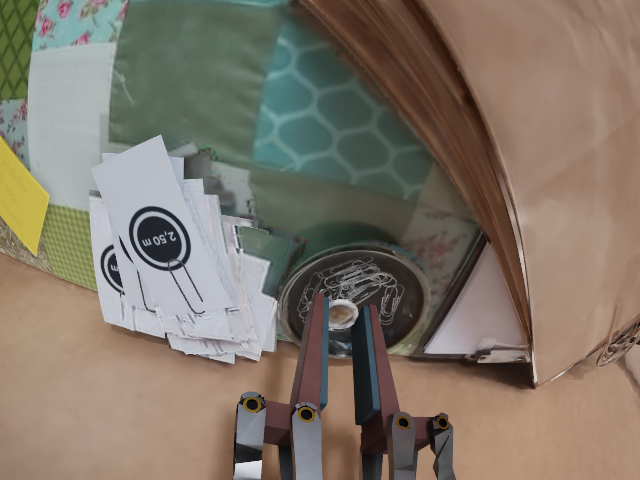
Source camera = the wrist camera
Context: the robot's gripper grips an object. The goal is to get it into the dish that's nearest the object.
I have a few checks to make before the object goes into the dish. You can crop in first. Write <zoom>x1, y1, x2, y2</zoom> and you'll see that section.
<zoom>100, 130, 430, 460</zoom>
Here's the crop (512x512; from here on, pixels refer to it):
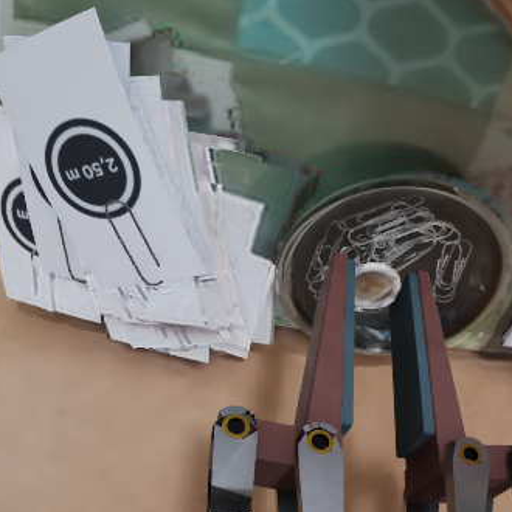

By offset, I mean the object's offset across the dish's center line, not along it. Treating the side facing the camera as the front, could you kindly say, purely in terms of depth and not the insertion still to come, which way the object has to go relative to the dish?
Toward the back

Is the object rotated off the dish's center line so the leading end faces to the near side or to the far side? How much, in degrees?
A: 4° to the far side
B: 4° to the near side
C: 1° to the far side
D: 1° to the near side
A
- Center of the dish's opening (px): (397, 284)
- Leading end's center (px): (372, 284)
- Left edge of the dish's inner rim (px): (284, 297)
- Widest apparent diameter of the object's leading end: 57 px
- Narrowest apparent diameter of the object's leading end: 42 px
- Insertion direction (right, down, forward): [-0.01, -0.51, 0.86]
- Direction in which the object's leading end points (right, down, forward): [0.01, -0.45, 0.89]
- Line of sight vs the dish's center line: 46°
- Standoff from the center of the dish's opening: 8 mm
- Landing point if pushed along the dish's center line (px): (370, 268)
